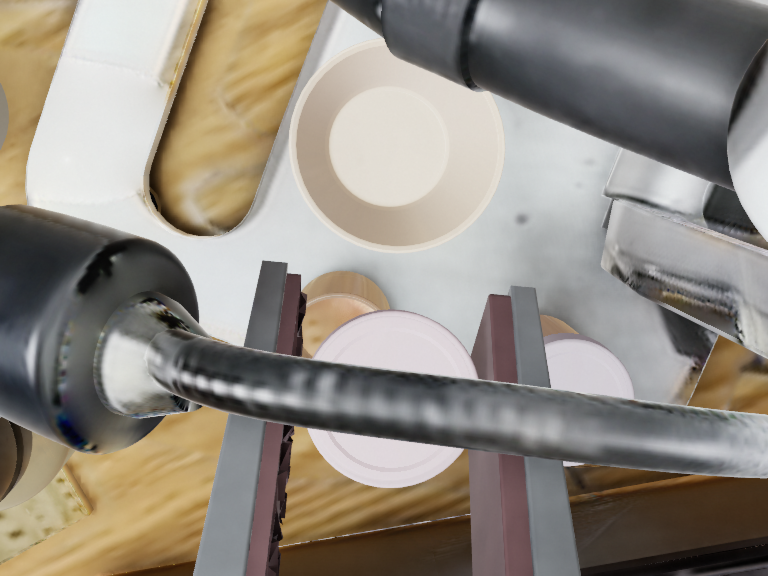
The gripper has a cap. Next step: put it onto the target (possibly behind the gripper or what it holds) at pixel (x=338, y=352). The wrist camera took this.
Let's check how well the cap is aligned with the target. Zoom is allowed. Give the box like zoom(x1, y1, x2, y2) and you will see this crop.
zoom(200, 150, 540, 490)
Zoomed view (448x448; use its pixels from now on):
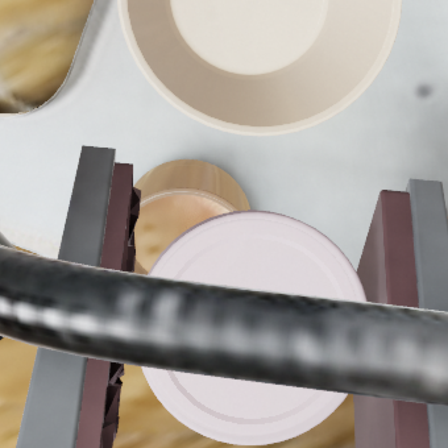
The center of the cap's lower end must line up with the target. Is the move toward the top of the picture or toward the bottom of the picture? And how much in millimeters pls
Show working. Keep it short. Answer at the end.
Leading end at [249, 322], target at [182, 266]
Gap along the axis ≈ 37.5 mm
Pushed straight on, it lands at [238, 246]
Its miss has a component of 19.8 px toward the top of the picture
Scale that way ≈ 7.3 px/mm
Offset = 19.8 / 7.3 = 2.7 mm
Final answer: down, 2.7 mm
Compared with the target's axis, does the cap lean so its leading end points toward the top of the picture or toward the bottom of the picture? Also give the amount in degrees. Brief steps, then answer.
Leading end at [249, 322]
10 mm back along its center line: [256, 334]
If it were straight, that would be at [253, 351]
The difference has a component of 16.6 px toward the top of the picture
At about 10.12 px/mm, that's 16.6 / 10.12 = 1.6 mm
Its tail end leans asin(1.6 / 10) = 9° that way, so its leading end points toward the bottom of the picture
Final answer: down, 9°
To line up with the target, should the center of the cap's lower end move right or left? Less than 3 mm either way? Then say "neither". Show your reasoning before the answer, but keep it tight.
Leading end at [249, 322], target at [182, 266]
Gap along the axis ≈ 37.5 mm
Pushed straight on, it lands at [238, 246]
Its miss has a component of 56.4 px right
Scale that way ≈ 7.47 px/mm
Offset = 56.4 / 7.47 = 7.6 mm
Final answer: left
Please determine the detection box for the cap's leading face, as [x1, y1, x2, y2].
[136, 210, 362, 435]
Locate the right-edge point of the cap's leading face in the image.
[363, 321]
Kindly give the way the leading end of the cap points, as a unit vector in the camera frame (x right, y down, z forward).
[-0.05, 0.00, 1.00]
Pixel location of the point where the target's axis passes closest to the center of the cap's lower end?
[176, 348]
